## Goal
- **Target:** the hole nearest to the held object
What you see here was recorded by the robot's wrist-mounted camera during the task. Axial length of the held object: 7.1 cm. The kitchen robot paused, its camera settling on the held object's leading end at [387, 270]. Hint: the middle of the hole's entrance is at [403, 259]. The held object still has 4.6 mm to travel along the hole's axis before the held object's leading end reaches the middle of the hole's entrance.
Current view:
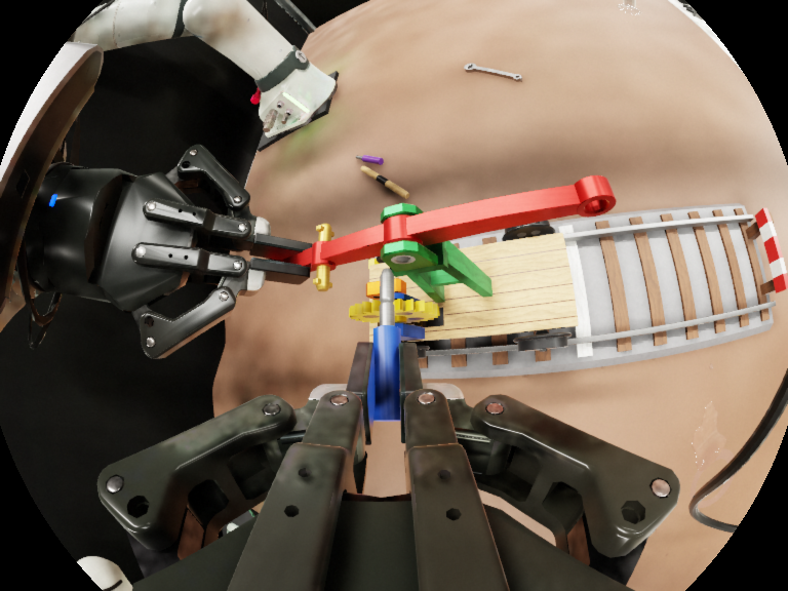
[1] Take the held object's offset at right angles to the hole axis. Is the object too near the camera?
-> No
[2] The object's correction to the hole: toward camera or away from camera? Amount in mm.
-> Toward camera, 2.8 mm.
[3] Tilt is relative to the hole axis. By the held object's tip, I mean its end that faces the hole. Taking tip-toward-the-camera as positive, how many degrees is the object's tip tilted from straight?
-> -14 degrees
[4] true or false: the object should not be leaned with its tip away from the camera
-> true
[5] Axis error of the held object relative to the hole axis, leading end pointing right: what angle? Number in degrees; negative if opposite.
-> 0
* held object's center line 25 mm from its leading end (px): [387, 316]
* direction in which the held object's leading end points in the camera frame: [-0.01, -0.89, 0.46]
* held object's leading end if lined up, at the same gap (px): [403, 268]
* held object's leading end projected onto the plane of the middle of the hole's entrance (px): [386, 261]
